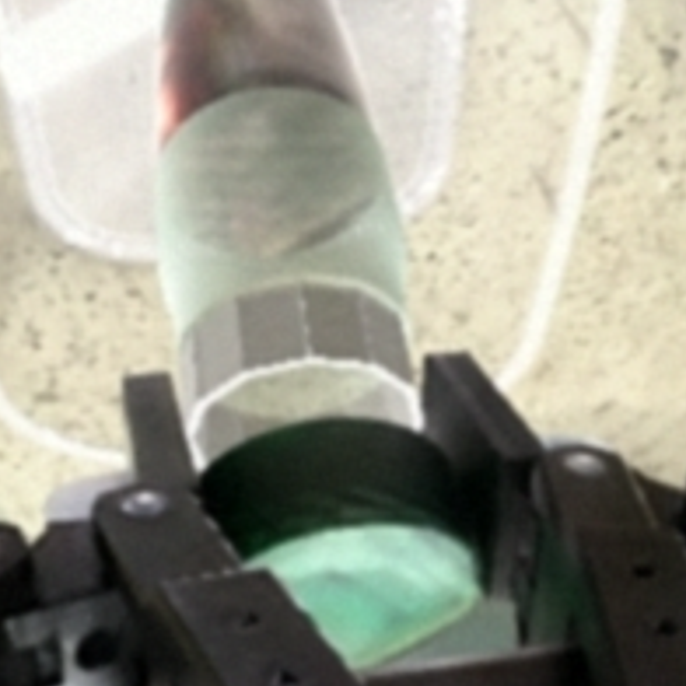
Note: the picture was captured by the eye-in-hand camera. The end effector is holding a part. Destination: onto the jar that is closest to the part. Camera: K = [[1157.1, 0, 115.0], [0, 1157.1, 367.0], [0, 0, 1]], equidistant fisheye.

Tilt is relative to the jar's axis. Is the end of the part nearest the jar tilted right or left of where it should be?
left
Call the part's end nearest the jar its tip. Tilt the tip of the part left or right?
Right
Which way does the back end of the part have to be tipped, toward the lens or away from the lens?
Away from the lens
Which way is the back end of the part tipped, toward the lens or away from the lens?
Toward the lens
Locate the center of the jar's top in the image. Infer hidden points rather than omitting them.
(304,431)
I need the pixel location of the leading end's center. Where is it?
(316,510)
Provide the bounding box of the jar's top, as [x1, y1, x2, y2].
[186, 358, 422, 493]
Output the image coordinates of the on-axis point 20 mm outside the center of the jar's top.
(319,550)
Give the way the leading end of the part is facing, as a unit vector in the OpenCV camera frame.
[-0.07, -0.72, 0.69]
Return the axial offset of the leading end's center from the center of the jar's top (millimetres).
13.5
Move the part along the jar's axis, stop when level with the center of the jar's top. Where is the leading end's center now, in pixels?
(306,433)
